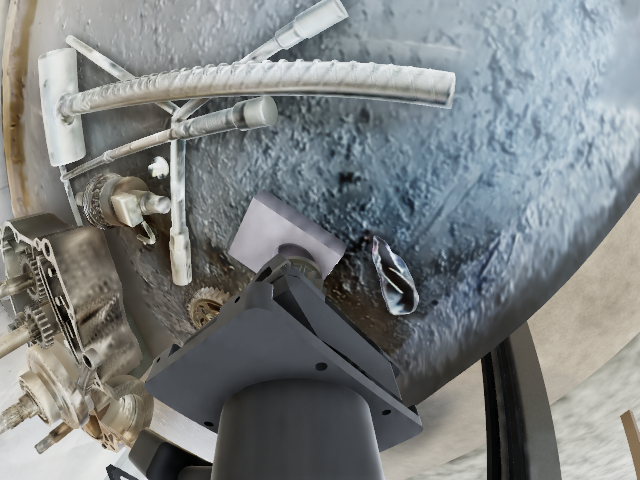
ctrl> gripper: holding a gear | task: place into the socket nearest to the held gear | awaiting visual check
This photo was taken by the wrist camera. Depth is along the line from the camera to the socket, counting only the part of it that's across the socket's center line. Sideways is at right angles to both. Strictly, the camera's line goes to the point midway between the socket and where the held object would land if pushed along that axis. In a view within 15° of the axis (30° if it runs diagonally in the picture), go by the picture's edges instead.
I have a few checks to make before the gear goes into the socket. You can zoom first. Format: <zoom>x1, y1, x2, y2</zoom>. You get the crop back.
<zoom>240, 200, 360, 320</zoom>
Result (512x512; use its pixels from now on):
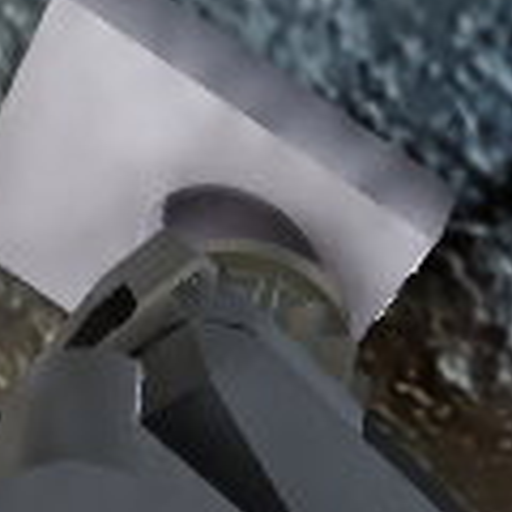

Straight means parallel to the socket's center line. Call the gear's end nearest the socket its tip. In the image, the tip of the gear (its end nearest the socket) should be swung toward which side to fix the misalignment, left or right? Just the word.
right

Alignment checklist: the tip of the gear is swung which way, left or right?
left

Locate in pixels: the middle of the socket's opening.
[227, 273]

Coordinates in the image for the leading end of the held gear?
[251, 316]

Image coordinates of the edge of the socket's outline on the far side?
[187, 336]

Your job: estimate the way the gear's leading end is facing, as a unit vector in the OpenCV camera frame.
[0.17, -0.59, 0.79]

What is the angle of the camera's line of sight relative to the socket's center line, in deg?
39°

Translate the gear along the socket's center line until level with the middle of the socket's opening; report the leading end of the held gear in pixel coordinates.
[269, 288]
